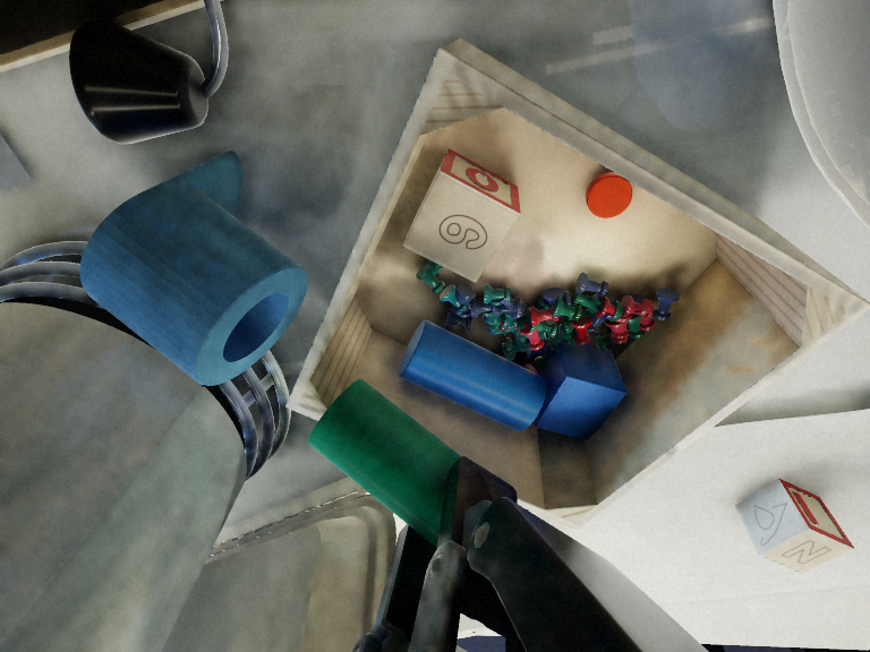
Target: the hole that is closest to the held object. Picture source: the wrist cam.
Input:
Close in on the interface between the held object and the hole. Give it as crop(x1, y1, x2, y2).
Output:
crop(170, 240, 510, 580)
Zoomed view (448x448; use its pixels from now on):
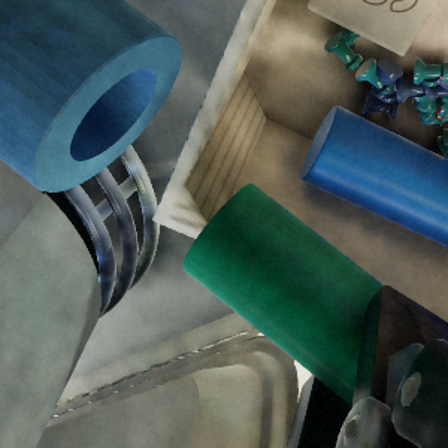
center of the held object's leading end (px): [217, 224]
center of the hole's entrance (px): [115, 115]
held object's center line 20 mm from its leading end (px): [278, 272]
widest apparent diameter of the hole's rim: 119 px
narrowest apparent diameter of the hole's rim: 43 px
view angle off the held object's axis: 81 deg
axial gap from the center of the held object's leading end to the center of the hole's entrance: 38 mm
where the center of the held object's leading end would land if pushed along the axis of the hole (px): [104, 135]
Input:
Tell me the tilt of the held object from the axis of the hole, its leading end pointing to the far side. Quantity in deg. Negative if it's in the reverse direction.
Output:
1
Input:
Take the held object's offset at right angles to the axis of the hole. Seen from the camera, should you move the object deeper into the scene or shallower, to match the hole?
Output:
Shallower
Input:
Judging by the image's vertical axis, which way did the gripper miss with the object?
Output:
Down
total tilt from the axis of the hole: 1 deg
